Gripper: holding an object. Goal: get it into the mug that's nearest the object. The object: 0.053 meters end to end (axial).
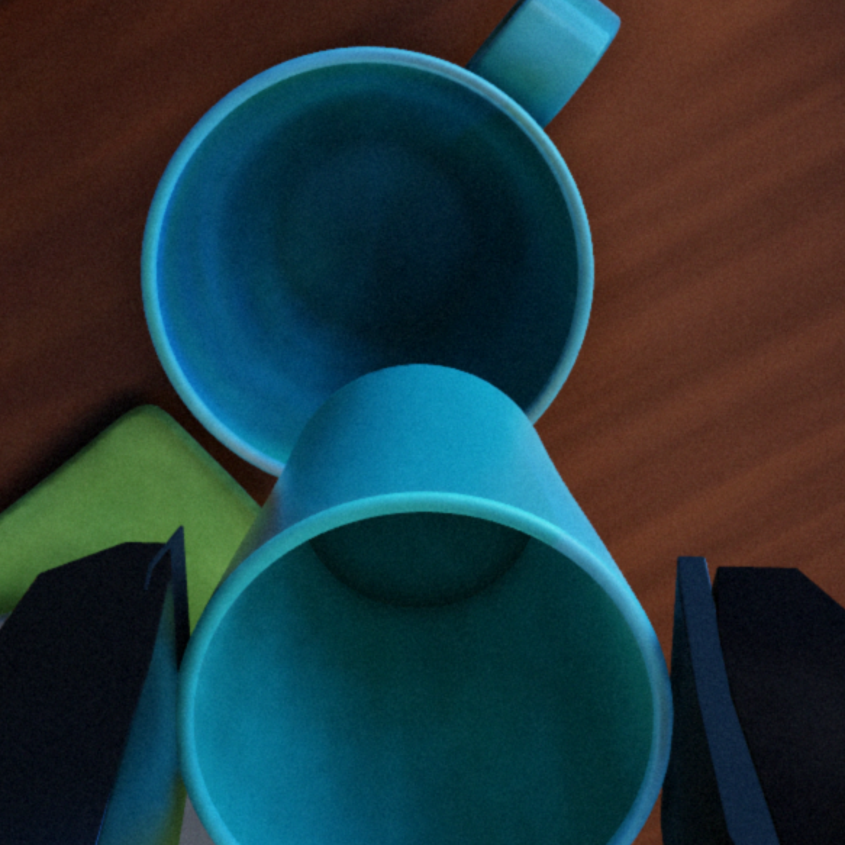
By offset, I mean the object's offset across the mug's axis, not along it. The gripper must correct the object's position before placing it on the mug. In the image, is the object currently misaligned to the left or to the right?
To the right
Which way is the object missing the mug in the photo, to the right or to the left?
It's missing it to the right.
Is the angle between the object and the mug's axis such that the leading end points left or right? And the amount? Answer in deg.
0°
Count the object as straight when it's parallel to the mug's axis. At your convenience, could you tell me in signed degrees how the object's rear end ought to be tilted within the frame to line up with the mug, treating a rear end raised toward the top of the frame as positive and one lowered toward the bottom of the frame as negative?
+7°
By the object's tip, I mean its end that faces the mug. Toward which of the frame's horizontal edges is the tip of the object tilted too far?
Toward the top edge
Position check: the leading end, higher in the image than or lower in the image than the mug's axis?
lower
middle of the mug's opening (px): [366, 275]
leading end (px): [418, 486]
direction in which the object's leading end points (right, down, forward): [0.00, -0.23, 0.97]
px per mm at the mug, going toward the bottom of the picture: 7.7
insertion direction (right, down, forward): [0.01, -0.11, 0.99]
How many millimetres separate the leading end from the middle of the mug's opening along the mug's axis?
Unclear from nearly end-on: about 23 to 45 mm. A look from the side would help.
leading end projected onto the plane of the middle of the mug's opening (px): [418, 433]
